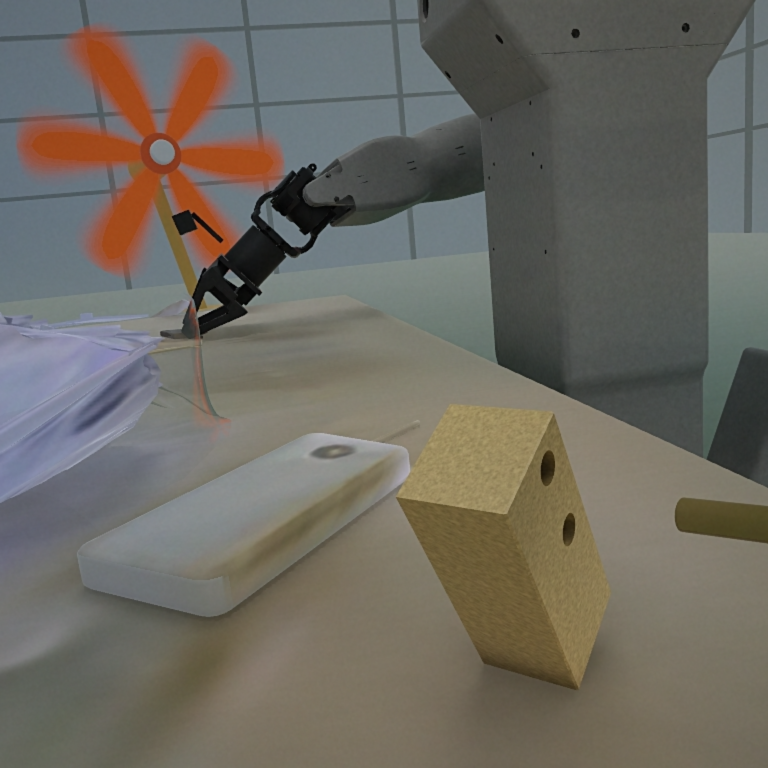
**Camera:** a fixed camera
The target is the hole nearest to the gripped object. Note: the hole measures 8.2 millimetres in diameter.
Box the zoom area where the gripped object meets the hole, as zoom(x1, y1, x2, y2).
zoom(348, 310, 768, 730)
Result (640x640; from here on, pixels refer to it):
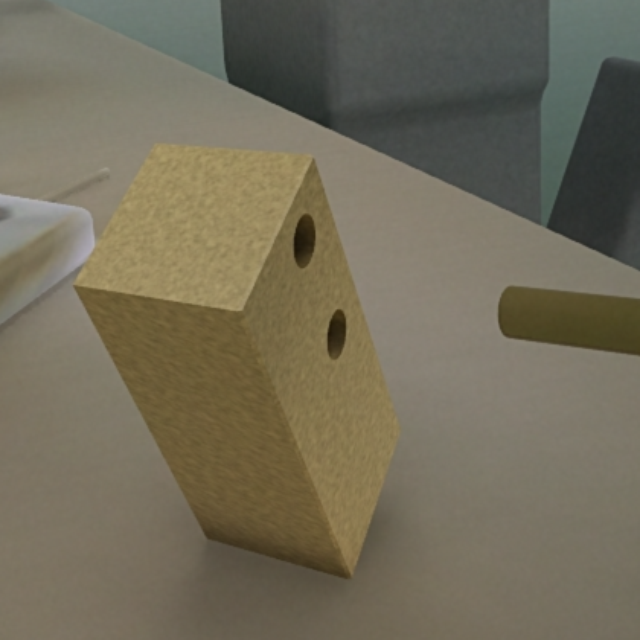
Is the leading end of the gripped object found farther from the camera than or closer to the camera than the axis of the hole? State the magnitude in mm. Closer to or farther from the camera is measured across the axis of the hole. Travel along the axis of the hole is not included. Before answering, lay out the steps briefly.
Leading end at [508, 311], hole at [304, 241]
Gap along the axis ≈ 29.7 mm
Pushed straight in, it lands at [298, 282]
Its miss has a component of 1.4 px closer to the camera
Scale that way ≈ 2.64 px/mm
Offset = 1.4 / 2.64 = 0.5 mm
So: 0.5 mm closer
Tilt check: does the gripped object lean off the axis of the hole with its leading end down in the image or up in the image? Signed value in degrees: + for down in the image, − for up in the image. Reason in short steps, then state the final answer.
Leading end at [508, 311]
10 mm back along its center line: [585, 320]
If it were straight, that would be at [589, 322]
The difference has a component of 1.9 px up in the image
At about 7.9 px/mm, that's 1.9 / 7.9 = 0.2 mm
Its back end leans asin(0.2 / 10) = 1° that way, so its leading end points down in the image
So: 1
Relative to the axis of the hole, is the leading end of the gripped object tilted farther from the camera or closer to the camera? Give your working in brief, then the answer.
If it were straight, the gripped object would be seen about 77° from end-on
It's seen about 66° from end-on
Its back end leans 77 - 66 = 11° closer to the camera, so its leading end points farther from the camera
So: farther
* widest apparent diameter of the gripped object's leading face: 52 px
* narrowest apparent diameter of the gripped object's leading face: 23 px
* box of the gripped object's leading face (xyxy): [496, 285, 519, 337]
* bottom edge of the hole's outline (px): [301, 268]
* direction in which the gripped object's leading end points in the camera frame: [-0.70, 0.01, 0.71]
